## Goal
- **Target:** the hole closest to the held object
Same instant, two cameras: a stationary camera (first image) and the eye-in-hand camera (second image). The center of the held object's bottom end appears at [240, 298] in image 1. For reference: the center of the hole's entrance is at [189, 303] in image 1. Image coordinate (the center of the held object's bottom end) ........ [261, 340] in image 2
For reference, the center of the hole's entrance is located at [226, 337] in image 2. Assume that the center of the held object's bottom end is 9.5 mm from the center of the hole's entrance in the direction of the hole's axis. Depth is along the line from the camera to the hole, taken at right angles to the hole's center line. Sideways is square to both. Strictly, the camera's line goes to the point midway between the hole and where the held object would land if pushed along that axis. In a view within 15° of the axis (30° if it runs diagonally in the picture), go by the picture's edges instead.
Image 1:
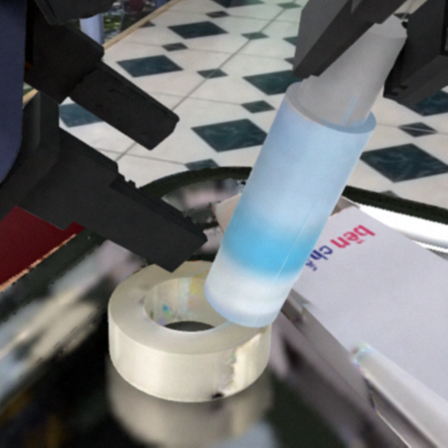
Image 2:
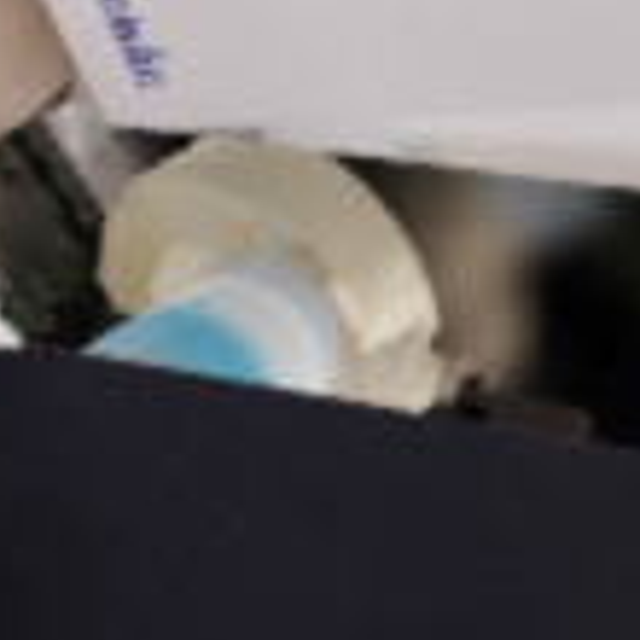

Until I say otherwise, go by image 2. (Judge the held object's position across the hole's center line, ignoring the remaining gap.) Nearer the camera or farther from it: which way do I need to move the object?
Farther from it.

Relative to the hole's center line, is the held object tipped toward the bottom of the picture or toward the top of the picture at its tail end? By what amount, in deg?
1° up

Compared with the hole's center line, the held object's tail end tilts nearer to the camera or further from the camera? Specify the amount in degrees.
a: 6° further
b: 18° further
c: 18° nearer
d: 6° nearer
c

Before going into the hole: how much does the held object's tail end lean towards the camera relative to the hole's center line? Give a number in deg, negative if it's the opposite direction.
+18
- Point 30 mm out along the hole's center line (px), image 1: [190, 212]
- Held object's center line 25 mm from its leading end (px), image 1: [273, 229]
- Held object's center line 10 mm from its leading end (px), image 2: [225, 366]
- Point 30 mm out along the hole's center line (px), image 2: [74, 447]
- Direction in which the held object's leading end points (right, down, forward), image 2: [0.46, -0.18, 0.87]
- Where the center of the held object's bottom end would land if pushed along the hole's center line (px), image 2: [307, 306]
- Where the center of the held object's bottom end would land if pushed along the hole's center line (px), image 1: [239, 326]
